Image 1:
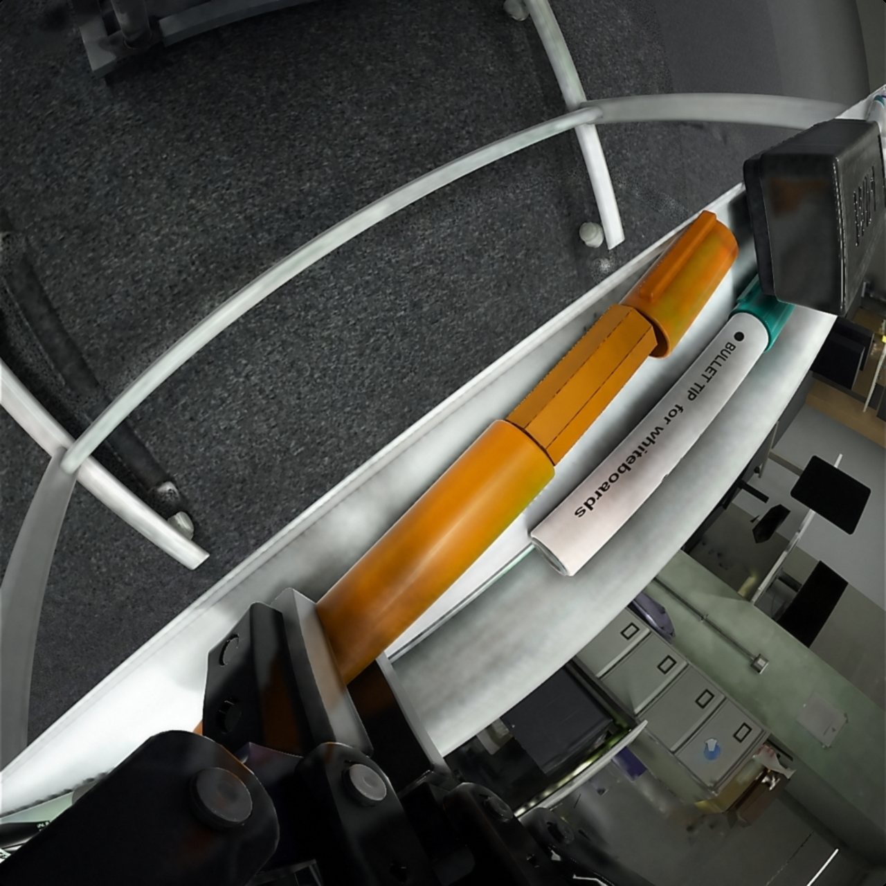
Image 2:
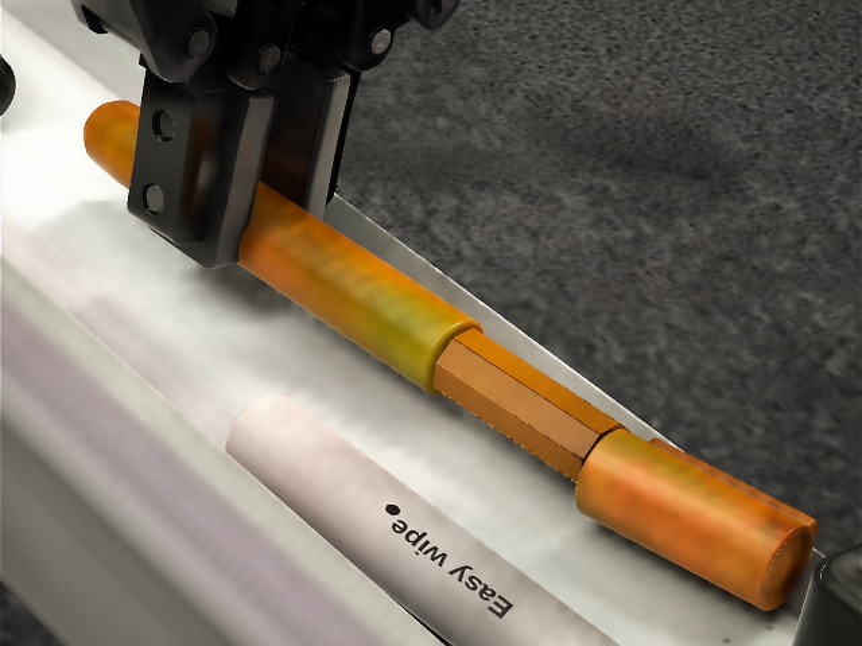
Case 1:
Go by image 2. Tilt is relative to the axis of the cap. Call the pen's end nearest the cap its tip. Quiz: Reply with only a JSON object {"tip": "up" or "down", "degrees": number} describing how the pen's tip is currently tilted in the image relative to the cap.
{"tip": "down", "degrees": 5}

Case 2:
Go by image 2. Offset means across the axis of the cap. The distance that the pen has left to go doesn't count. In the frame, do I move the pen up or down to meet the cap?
down

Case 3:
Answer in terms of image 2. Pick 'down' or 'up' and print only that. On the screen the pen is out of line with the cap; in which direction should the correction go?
down

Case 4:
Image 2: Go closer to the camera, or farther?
Closer.

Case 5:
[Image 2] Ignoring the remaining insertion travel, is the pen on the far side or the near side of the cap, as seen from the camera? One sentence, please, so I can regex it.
It is on the far side.

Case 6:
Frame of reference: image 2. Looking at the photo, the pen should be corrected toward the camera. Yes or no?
Yes
